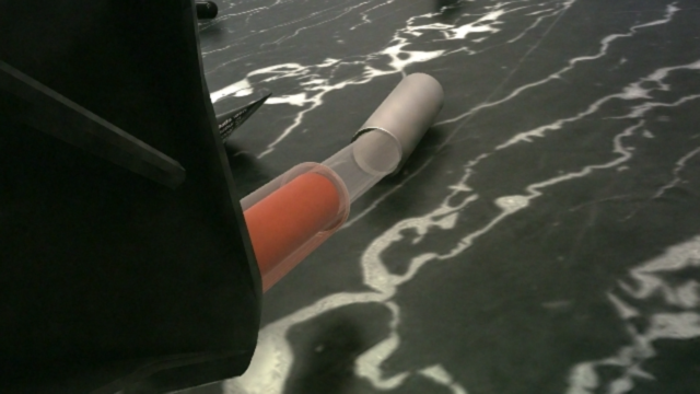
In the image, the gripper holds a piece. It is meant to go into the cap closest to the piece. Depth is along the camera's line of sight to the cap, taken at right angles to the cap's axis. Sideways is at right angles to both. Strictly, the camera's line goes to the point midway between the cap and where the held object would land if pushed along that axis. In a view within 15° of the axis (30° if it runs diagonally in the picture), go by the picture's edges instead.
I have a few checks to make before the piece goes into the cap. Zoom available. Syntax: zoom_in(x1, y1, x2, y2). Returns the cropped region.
zoom_in(290, 70, 450, 230)
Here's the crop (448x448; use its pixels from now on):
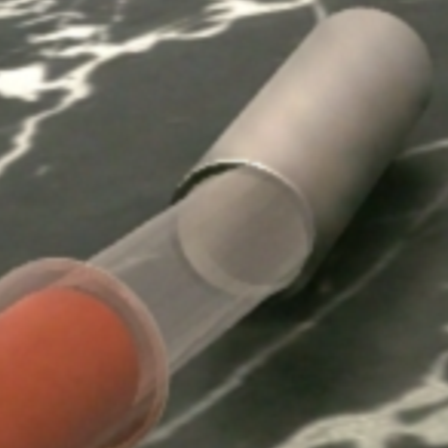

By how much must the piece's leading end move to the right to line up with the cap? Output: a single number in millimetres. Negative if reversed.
-0.5

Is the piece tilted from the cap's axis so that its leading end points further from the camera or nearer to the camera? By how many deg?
Further, 7°

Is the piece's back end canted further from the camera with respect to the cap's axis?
No

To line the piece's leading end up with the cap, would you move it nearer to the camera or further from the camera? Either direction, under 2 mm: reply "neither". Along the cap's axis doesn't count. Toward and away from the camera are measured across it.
Further

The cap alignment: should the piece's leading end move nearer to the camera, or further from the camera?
Further

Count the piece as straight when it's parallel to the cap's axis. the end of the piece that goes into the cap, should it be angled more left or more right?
left

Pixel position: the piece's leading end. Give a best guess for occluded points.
(256, 226)

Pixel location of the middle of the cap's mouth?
(242, 235)

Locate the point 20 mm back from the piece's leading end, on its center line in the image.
(163, 293)

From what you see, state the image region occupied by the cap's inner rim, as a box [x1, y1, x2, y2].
[178, 173, 307, 296]

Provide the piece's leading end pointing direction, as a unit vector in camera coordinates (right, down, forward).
[0.39, -0.31, 0.87]

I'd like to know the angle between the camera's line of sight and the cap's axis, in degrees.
32°

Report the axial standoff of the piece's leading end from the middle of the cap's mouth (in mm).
3.5 mm

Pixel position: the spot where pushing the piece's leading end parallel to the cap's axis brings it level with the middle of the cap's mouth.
(269, 208)

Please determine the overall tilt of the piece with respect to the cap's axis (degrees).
10°
